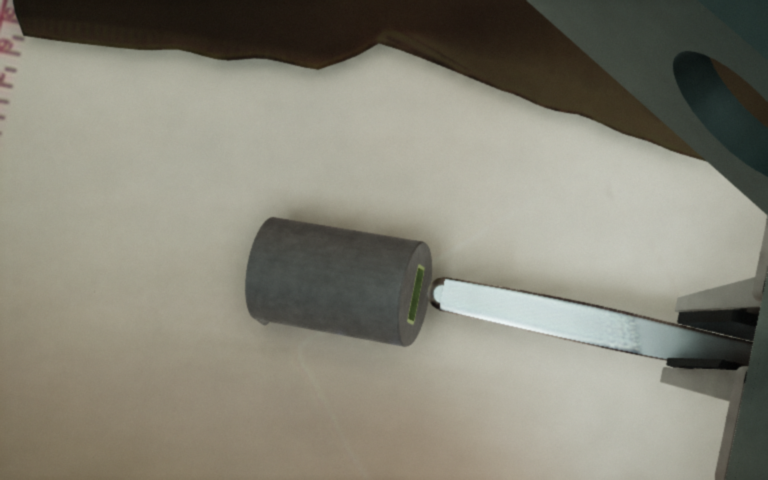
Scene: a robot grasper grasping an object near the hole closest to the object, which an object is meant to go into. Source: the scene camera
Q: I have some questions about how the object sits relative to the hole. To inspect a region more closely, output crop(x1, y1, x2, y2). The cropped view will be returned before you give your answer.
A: crop(350, 190, 570, 410)
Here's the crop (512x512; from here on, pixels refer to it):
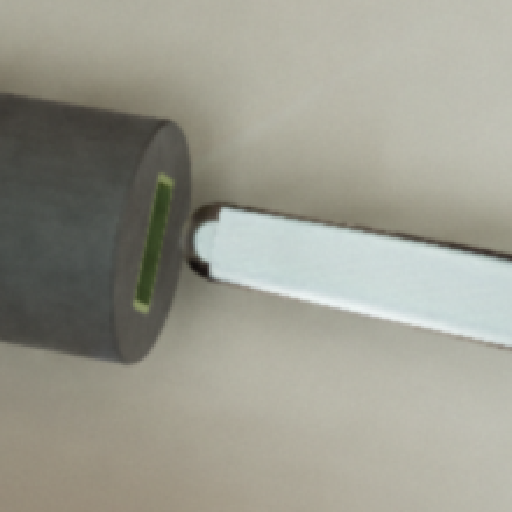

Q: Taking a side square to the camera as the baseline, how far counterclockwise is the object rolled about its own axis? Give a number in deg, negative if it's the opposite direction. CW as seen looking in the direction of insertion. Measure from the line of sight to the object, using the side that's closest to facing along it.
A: 4

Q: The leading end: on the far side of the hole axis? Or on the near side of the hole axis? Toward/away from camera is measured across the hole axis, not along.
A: Far side

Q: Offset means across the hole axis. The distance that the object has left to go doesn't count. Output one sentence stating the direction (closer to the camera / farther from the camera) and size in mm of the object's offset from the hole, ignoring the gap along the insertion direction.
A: The object is 2.0 mm farther from the camera.

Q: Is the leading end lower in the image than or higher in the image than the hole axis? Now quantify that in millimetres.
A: Higher, 1.6 mm

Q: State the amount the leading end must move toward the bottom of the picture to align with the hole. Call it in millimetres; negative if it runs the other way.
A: 1.6

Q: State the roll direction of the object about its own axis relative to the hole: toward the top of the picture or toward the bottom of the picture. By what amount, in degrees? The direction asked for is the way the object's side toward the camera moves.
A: Down, 9 degrees

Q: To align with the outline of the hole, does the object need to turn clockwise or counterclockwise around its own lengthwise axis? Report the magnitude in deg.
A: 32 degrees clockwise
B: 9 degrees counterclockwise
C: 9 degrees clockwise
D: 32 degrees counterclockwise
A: C

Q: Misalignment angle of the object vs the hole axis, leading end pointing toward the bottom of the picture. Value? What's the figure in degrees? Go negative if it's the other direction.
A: -1
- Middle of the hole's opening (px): (153, 243)
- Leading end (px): (180, 234)
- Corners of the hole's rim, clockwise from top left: (158, 179), (172, 187), (148, 306), (134, 299)
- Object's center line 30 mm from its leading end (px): (420, 280)
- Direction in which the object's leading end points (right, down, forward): [-0.94, -0.17, 0.30]
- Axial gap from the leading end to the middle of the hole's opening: 2.6 mm
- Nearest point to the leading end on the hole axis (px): (174, 246)
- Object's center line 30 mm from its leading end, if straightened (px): (421, 276)
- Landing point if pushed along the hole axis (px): (160, 231)
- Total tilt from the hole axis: 1 degree
